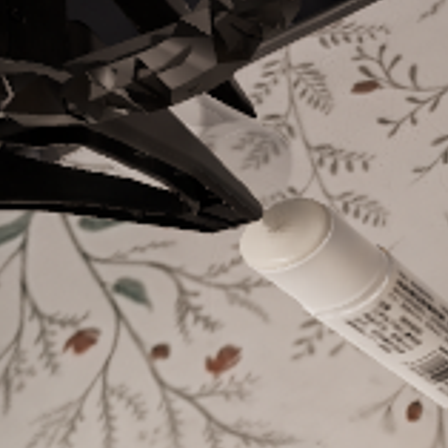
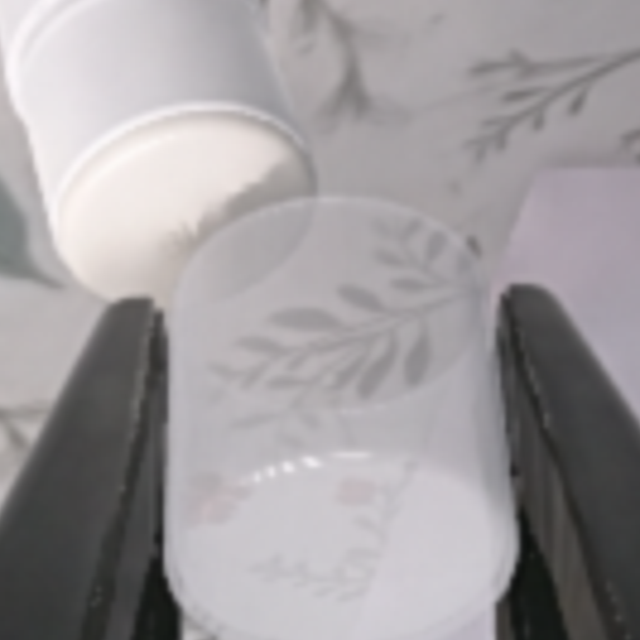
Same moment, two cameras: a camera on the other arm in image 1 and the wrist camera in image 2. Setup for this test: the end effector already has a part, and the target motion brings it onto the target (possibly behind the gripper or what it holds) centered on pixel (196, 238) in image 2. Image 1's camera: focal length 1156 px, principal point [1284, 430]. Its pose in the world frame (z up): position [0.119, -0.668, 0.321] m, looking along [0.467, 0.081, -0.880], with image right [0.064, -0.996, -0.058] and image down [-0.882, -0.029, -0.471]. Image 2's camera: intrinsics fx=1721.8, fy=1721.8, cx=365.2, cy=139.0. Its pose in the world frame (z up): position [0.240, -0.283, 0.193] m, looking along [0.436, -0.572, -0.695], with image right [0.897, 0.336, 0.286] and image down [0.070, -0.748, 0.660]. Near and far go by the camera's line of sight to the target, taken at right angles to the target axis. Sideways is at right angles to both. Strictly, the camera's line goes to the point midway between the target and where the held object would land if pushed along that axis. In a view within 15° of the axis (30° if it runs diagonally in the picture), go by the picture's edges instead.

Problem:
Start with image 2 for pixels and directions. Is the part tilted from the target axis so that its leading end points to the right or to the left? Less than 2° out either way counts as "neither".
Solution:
Right
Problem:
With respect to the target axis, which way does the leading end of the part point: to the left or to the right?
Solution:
Right
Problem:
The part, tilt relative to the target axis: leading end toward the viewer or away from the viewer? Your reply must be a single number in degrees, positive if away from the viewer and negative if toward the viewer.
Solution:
5
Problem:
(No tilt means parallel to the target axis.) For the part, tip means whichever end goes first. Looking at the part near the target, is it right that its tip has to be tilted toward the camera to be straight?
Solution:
Yes
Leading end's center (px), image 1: [245, 173]
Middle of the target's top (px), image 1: [276, 226]
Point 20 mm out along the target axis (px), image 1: [210, 175]
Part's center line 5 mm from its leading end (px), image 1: [227, 164]
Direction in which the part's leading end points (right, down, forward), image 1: [0.03, 0.24, 0.97]
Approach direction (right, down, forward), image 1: [0.06, 0.47, 0.88]
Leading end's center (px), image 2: [331, 310]
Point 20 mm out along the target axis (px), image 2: [253, 420]
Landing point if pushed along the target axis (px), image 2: [296, 216]
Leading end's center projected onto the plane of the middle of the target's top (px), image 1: [280, 201]
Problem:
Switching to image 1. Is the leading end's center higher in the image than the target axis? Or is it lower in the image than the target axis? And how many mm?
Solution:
5.4 mm higher
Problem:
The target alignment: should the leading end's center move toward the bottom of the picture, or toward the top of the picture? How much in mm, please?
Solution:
5.4 mm down
